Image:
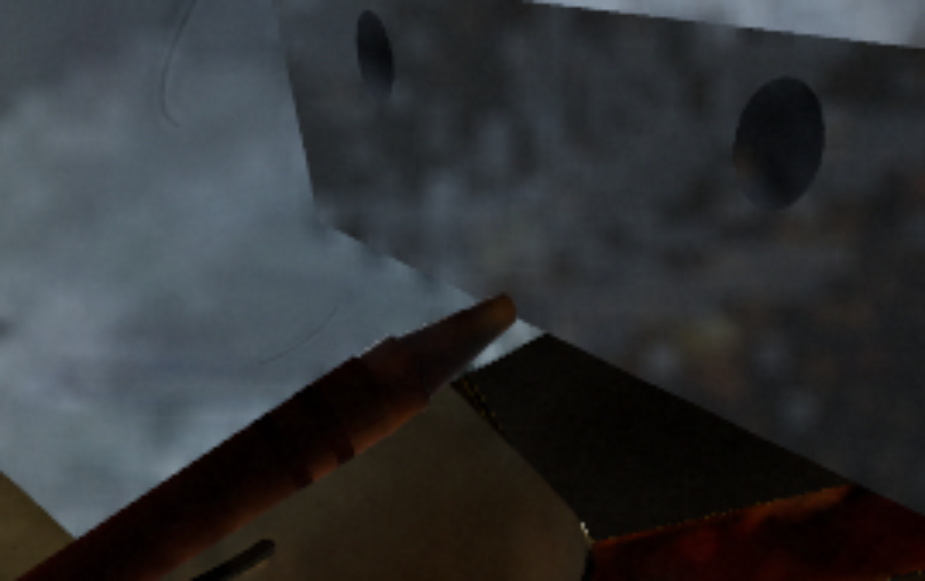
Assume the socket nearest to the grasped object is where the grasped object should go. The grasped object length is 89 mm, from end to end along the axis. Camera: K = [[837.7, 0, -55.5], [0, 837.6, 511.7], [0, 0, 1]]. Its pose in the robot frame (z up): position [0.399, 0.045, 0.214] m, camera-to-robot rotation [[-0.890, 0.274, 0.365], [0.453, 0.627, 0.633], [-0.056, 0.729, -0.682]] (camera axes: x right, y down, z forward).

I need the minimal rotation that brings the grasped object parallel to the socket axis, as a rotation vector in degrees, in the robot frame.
[3, -6, -9]
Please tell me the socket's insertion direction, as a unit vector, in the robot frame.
[-0.93, 0.00, -0.37]
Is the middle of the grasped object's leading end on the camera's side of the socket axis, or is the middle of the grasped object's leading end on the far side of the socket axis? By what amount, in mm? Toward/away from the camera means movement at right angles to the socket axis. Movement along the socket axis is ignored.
0 mm
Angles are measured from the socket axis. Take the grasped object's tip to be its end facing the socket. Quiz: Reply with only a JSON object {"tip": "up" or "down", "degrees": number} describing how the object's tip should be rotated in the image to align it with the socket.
{"tip": "down", "degrees": 2}
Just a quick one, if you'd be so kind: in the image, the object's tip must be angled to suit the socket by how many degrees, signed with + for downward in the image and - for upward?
+2°
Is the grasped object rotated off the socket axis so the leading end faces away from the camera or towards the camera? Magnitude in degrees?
11° towards
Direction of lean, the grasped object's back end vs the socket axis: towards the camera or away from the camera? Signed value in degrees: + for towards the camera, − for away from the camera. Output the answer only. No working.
-11
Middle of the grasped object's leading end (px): (510, 306)
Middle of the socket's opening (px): (776, 147)
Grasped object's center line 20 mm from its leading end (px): (327, 424)
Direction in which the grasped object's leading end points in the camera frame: [0.79, -0.56, -0.26]
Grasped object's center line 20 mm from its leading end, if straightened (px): (332, 414)
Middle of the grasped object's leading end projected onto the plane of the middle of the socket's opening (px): (779, 144)
